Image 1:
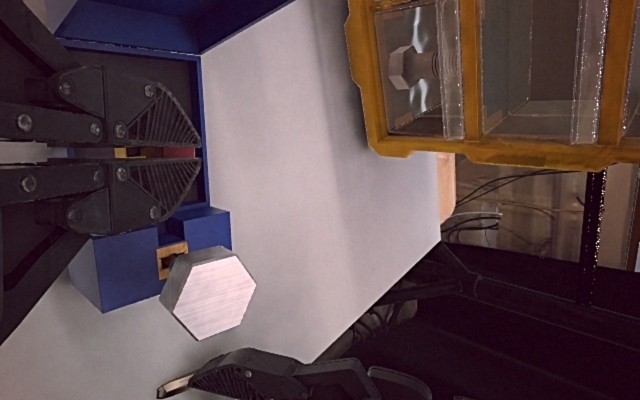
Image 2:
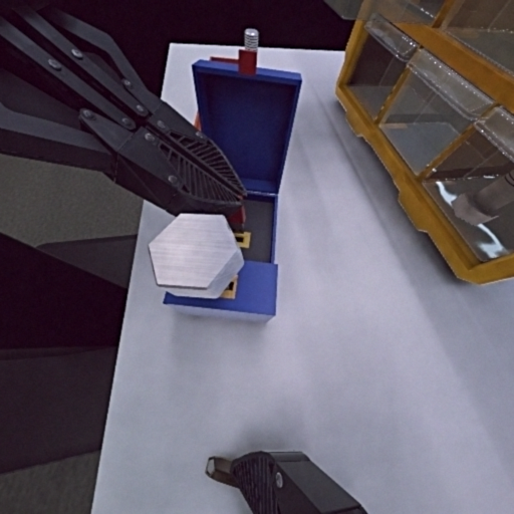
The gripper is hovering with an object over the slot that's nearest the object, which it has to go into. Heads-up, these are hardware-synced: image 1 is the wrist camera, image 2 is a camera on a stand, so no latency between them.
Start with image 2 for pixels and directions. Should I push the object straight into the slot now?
Not yet. Tilt the object's back end 6 degrees right and 4 degrees towards the camera, pivoting on its leading end. Turn it 5 degrees counterclockwise, as seen from its back end. Move the object 1.7 mm left. Then slide it straight in.

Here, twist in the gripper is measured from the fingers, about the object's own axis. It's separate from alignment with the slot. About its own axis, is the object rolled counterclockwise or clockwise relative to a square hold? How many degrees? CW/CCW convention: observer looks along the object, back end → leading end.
Clockwise, 1 degree

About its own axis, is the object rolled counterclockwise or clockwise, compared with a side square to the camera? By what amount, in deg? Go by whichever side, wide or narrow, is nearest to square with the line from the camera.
Clockwise, 23 degrees
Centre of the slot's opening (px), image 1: (138, 151)
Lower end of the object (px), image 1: (151, 152)
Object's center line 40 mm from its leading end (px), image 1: (177, 152)
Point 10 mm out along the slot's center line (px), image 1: (146, 152)
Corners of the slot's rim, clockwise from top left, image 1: (124, 145), (150, 144), (151, 157), (126, 159)
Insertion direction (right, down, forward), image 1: [-0.73, -0.14, 0.67]
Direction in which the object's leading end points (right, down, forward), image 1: [-0.65, -0.10, 0.75]
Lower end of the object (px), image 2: (238, 231)
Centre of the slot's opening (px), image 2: (237, 238)
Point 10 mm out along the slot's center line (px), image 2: (236, 233)
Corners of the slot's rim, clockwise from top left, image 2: (230, 234), (244, 236), (243, 242), (229, 240)
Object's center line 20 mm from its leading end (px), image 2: (235, 217)
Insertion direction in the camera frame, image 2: [-0.07, 0.43, 0.90]
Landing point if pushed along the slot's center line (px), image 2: (238, 238)
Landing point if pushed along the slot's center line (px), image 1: (141, 150)
